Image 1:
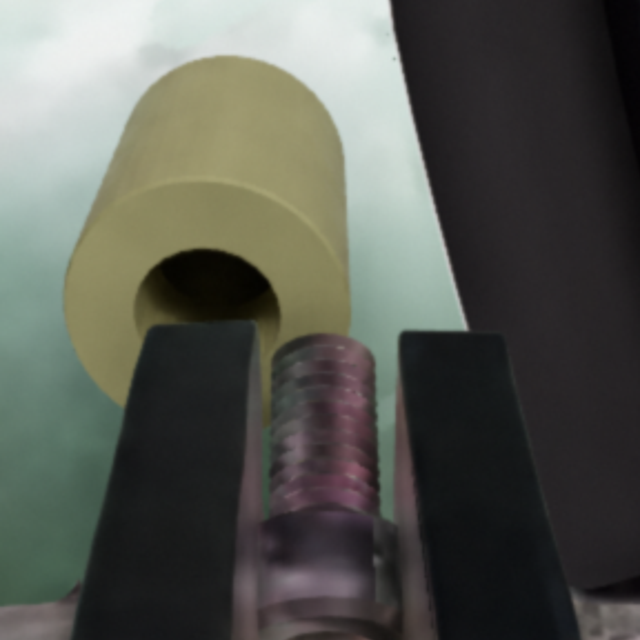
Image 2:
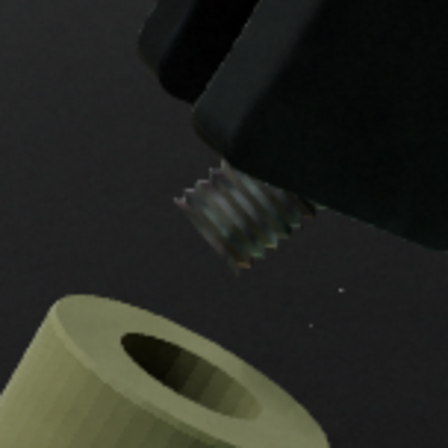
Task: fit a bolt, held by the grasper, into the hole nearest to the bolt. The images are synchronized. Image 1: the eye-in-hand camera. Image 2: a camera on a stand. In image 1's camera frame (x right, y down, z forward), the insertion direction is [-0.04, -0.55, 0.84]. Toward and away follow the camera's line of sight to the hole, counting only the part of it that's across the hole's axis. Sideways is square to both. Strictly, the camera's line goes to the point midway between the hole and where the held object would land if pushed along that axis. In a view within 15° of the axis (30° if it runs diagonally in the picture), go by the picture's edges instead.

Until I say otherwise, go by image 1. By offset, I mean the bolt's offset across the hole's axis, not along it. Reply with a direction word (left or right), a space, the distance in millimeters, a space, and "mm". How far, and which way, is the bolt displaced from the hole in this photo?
right 9 mm

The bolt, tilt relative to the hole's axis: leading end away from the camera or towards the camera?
Towards

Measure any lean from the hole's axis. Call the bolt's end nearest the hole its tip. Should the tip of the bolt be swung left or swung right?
It should be swung right.

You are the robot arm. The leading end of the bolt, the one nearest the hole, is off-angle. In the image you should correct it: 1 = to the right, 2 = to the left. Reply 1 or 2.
1
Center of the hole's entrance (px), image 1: (207, 316)
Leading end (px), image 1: (323, 365)
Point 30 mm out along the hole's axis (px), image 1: (169, 535)
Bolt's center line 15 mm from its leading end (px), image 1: (325, 539)
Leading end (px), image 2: (205, 237)
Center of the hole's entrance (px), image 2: (191, 375)
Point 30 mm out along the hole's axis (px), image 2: (397, 32)
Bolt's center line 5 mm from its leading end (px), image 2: (257, 197)
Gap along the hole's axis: 8 mm
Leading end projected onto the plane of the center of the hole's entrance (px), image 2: (155, 322)
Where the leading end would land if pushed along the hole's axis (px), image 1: (323, 319)

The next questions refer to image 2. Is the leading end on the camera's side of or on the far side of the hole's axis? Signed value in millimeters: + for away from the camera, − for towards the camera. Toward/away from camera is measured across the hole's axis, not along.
+8
